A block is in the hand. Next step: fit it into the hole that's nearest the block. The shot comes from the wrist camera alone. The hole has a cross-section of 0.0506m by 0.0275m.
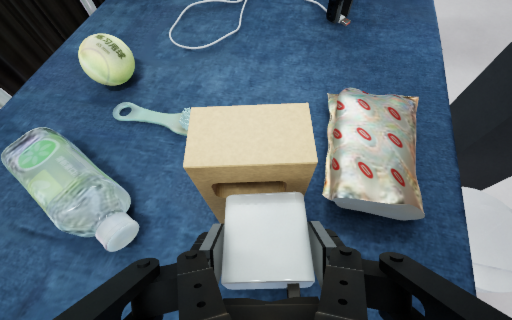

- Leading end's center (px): (264, 201)
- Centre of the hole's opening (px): (249, 189)
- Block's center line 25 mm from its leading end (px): (266, 239)
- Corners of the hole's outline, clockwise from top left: (209, 183), (287, 180), (284, 195), (217, 197)
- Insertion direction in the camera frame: [-0.02, -0.88, 0.48]
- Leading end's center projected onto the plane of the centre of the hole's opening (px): (264, 188)
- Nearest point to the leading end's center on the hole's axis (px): (249, 202)
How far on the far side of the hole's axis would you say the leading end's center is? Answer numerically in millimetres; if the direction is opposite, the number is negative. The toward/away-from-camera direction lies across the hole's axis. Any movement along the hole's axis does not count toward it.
-2.0
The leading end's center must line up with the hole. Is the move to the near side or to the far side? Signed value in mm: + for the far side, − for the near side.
2.0
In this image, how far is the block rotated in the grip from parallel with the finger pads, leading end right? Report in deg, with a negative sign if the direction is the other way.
0
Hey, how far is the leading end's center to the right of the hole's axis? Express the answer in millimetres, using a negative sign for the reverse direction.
10.2
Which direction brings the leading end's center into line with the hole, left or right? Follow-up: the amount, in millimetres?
10.2 mm left
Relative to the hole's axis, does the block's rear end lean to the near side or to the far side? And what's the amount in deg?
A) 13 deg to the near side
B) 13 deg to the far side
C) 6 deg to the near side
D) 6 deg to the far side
C
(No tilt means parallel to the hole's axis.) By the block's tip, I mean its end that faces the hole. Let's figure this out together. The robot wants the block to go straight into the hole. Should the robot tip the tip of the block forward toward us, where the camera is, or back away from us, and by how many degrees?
Forward toward us, 6 degrees.
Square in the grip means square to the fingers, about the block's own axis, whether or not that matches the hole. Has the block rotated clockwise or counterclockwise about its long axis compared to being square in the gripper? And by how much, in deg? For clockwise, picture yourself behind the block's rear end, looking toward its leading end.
2 deg counterclockwise
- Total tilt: 6 deg
